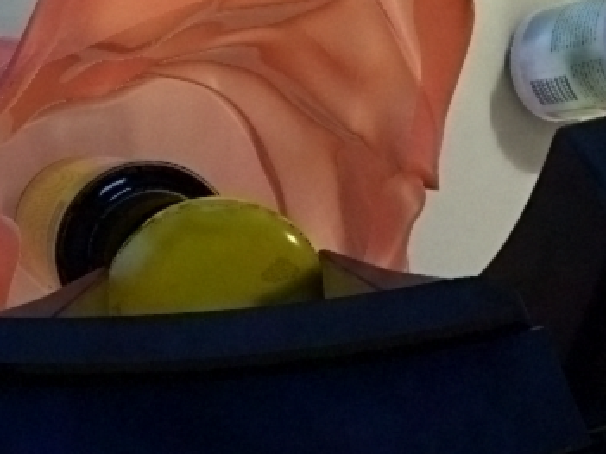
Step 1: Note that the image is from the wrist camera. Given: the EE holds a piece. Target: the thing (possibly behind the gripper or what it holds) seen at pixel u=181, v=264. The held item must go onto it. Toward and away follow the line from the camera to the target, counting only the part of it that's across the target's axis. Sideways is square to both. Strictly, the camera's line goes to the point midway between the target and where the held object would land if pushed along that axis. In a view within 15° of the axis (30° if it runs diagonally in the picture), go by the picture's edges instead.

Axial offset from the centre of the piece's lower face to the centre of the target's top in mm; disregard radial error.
37.7 mm

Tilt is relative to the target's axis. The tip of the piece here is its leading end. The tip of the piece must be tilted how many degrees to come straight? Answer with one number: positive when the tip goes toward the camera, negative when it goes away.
+18°

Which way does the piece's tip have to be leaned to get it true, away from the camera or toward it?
Toward

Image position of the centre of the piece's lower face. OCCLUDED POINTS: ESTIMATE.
[216, 294]

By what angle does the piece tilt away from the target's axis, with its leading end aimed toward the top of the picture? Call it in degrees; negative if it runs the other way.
10

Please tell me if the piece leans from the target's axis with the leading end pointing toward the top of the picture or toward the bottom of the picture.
Up

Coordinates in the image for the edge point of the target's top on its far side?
[238, 287]

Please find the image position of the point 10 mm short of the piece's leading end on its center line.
[216, 306]

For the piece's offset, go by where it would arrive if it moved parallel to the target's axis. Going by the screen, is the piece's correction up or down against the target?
The correction is up on the screen.

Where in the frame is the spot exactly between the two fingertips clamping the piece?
[209, 278]

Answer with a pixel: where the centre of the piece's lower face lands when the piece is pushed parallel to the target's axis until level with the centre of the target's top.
[155, 268]

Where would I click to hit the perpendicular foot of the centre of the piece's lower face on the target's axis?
[246, 288]

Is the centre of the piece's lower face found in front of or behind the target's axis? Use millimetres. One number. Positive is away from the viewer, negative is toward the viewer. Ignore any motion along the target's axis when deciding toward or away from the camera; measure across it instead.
-5.5

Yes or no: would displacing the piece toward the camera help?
No

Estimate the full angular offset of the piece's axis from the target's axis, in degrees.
21
